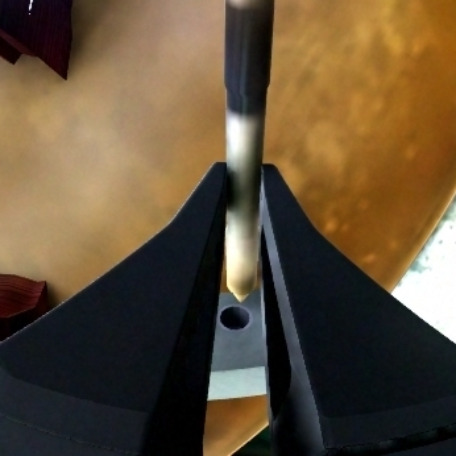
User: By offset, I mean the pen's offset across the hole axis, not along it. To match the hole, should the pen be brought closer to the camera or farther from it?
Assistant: Closer

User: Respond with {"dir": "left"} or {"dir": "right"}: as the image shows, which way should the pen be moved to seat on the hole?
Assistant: {"dir": "left"}

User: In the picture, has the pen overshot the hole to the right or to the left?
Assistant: It has overshot to the right.
